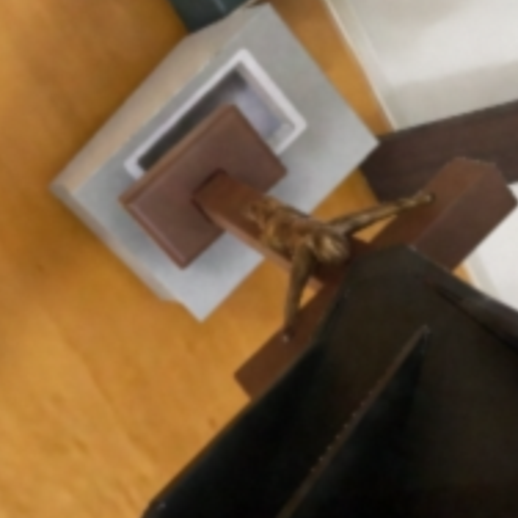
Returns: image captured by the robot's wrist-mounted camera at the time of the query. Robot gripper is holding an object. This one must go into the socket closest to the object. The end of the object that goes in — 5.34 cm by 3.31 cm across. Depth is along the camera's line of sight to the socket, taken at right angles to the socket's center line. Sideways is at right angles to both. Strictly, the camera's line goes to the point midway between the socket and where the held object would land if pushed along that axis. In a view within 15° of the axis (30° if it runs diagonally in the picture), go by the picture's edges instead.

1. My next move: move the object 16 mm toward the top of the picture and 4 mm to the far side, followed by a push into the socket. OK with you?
Not yet. Roll the object 2 degrees counterclockwise, as seen from its back end. Then make that move, and slide it straight in.
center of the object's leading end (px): (198, 183)
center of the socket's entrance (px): (218, 144)
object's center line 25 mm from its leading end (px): (218, 192)
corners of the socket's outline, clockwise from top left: (134, 161), (240, 59), (297, 127), (197, 226)
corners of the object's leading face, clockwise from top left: (114, 199), (223, 101), (277, 168), (174, 264)
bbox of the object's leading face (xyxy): [114, 101, 277, 264]
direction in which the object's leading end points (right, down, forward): [-0.31, -0.18, 0.93]
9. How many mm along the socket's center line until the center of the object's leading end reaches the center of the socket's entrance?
Can't tell exactly at this size: about 0 to 19 mm. A closer look would settle it.
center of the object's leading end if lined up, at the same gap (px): (225, 146)
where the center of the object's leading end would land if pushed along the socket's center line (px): (192, 180)
